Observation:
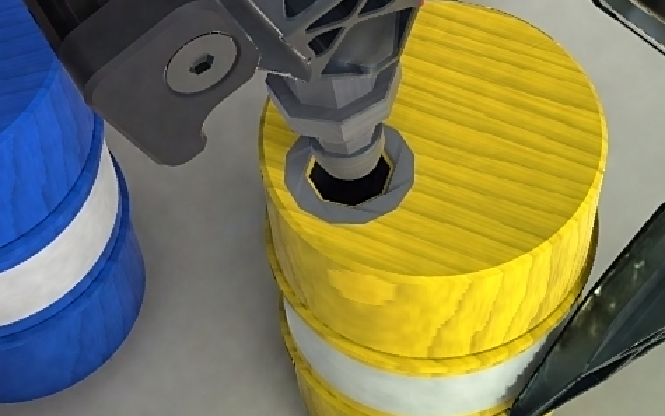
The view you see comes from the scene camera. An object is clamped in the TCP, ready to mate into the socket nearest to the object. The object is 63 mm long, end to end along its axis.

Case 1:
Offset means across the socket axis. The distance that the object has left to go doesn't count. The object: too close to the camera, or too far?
Too close

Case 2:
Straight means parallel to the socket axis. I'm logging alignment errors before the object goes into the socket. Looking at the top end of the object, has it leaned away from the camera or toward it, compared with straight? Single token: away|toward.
toward

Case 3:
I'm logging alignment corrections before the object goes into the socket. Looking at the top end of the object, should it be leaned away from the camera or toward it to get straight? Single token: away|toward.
away

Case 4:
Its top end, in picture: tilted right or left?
left

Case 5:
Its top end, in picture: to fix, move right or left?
right

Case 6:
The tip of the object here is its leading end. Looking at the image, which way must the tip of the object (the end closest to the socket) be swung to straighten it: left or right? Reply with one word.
left
